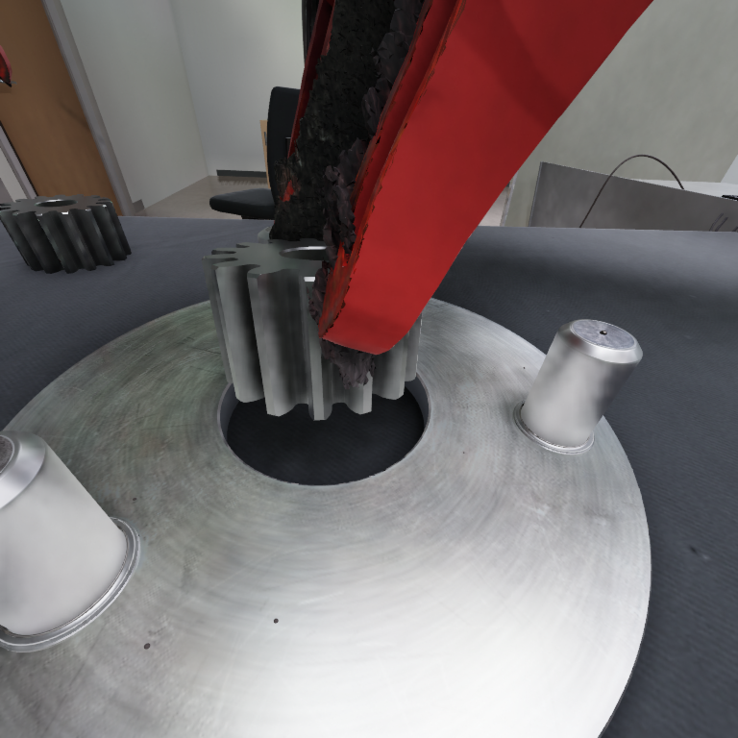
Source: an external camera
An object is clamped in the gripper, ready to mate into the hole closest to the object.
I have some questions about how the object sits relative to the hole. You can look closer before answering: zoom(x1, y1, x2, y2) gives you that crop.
zoom(200, 190, 580, 570)
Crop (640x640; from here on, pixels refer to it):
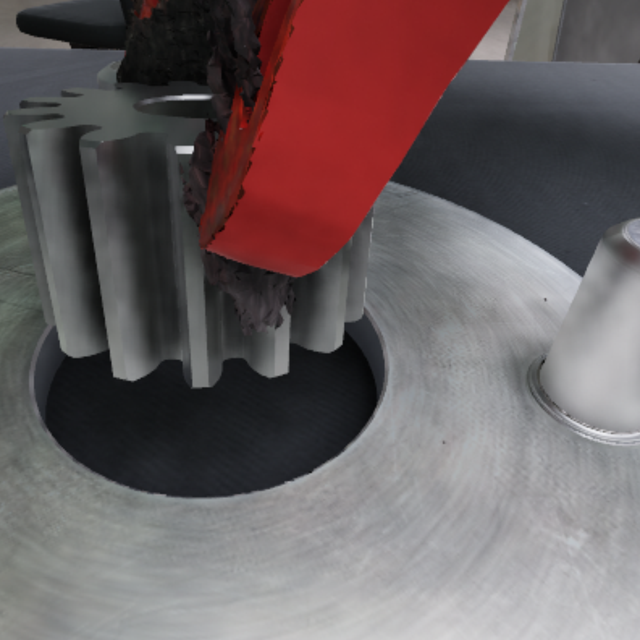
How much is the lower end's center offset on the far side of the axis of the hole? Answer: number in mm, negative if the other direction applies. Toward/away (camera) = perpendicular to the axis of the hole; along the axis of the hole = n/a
-0.2
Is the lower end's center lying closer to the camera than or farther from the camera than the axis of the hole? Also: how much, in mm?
closer, 0.2 mm
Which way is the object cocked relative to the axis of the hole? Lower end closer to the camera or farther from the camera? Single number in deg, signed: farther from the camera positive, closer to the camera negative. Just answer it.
-9
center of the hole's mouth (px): (214, 344)
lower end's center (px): (209, 295)
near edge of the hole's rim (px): (221, 495)
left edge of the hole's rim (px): (35, 353)
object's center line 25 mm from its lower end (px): (201, 107)
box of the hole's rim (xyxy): [34, 252, 383, 493]
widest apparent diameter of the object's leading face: 315 px
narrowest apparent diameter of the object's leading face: 152 px
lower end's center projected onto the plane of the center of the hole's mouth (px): (212, 344)
